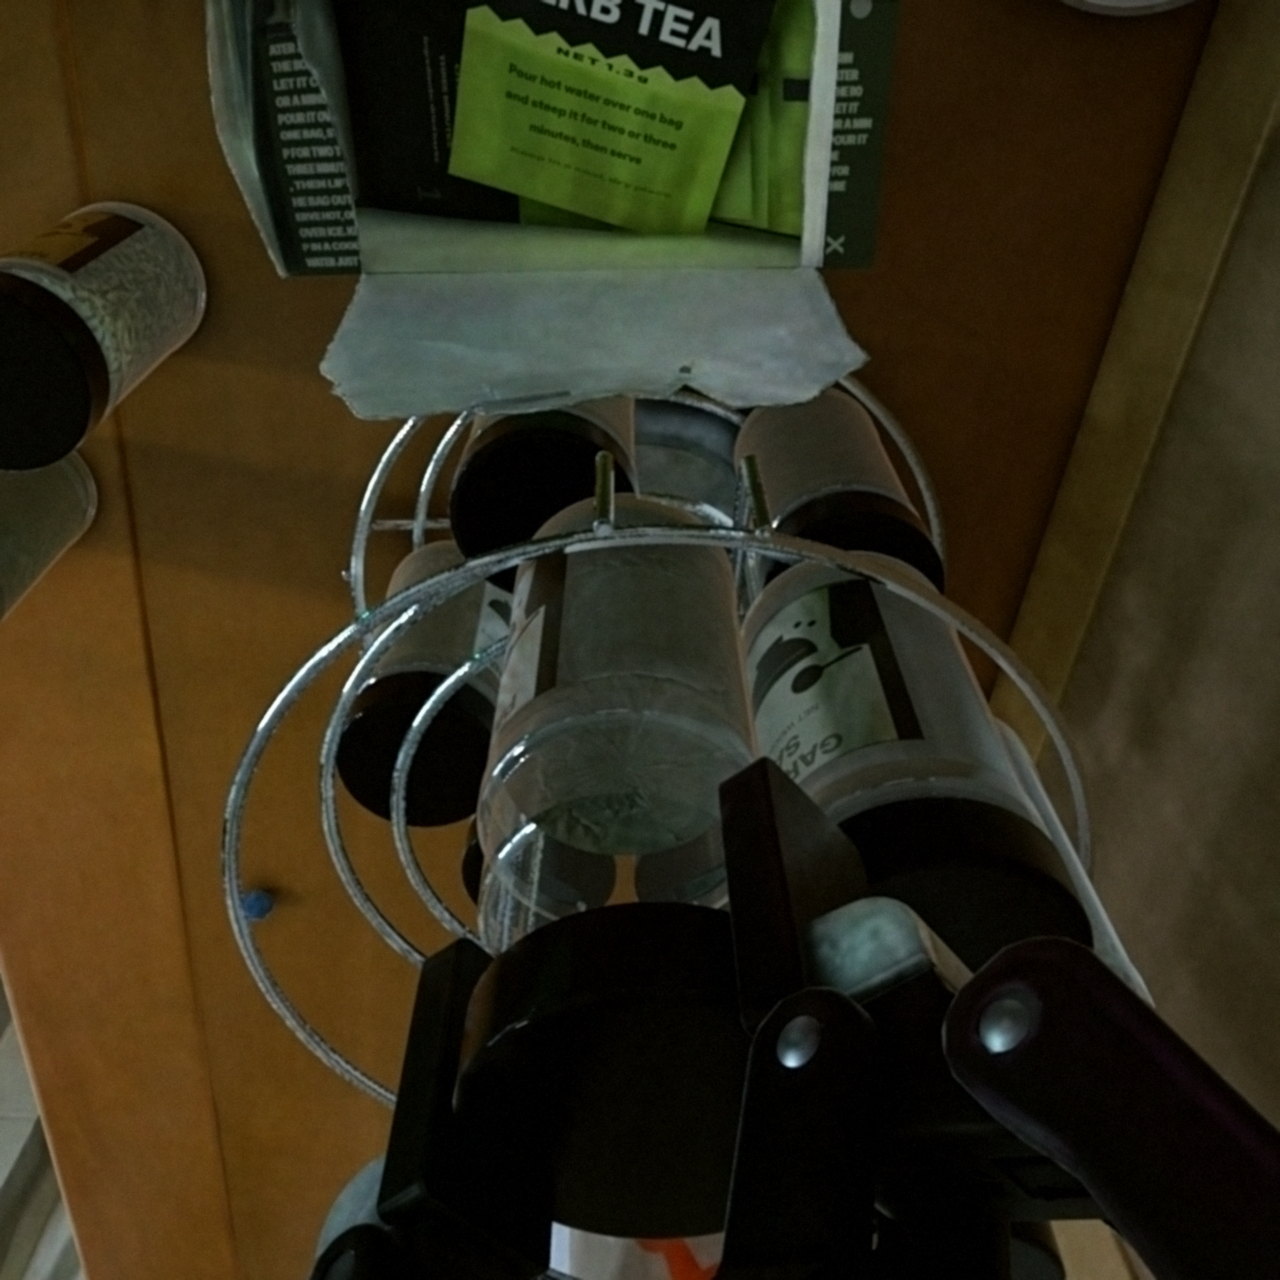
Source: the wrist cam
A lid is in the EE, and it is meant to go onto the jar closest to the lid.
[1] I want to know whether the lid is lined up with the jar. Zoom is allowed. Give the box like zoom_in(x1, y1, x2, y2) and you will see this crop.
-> zoom_in(250, 570, 960, 1280)
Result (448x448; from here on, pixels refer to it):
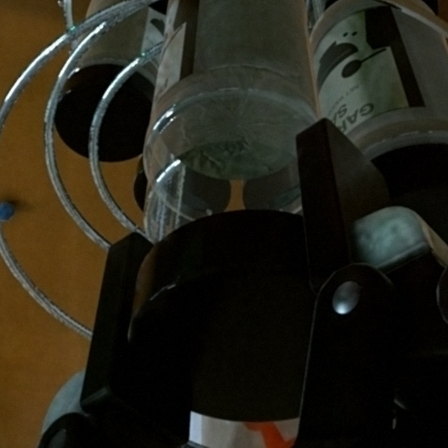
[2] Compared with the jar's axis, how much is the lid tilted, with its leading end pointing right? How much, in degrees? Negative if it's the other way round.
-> 1
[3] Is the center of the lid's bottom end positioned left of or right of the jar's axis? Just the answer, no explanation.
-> Right
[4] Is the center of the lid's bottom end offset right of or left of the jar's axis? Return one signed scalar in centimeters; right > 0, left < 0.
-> 0.36
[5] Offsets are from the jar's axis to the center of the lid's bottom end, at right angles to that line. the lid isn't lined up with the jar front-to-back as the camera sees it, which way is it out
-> forward, toward the camera
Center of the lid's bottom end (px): (255, 293)
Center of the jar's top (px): (236, 166)
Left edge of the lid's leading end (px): (136, 293)
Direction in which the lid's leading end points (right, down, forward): [0.01, -0.54, 0.84]
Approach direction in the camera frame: [-0.01, -0.53, 0.85]
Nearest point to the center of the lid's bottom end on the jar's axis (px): (236, 302)
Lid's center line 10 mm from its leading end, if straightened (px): (256, 339)
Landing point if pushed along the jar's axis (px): (251, 158)
